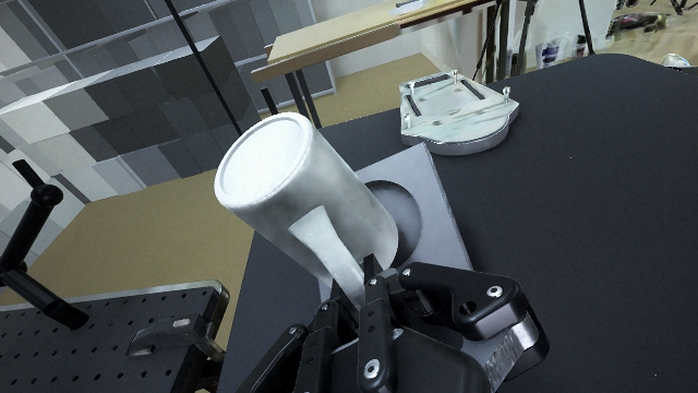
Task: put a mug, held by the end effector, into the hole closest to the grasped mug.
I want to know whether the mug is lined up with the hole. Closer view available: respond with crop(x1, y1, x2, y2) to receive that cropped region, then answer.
crop(170, 73, 490, 393)
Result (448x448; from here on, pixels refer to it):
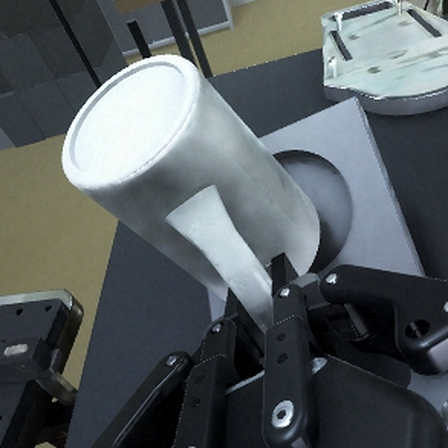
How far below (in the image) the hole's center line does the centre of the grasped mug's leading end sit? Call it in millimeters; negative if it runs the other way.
23.1
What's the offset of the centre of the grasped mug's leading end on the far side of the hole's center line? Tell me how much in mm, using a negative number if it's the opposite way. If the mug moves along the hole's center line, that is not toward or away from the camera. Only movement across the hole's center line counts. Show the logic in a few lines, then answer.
Leading end at [256, 239], hole at [285, 213]
Gap along the axis ≈ 10.5 mm
Pushed straight in, it lands at [264, 241]
Its miss has a component of 7.0 px to the far side
Scale that way ≈ 1.37 px/mm
Offset = 7.0 / 1.37 = 5.1 mm
So: 5.1
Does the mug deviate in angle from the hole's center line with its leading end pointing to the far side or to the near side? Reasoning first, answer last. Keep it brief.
Leading end at [256, 239]
50 mm back along its center line: [217, 201]
If it were straight, that would be at [214, 222]
The difference has a component of 7.7 px to the far side
At about 1.51 px/mm, that's 7.7 / 1.51 = 5.1 mm
Its tail end leans asin(5.1 / 50) = 6° that way, so its leading end points to the near side
So: near side
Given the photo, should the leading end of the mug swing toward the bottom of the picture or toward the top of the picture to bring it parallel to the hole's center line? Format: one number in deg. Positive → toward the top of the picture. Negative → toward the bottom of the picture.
12
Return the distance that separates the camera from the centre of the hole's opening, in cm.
27.3 cm
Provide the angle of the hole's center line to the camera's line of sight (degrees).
27°
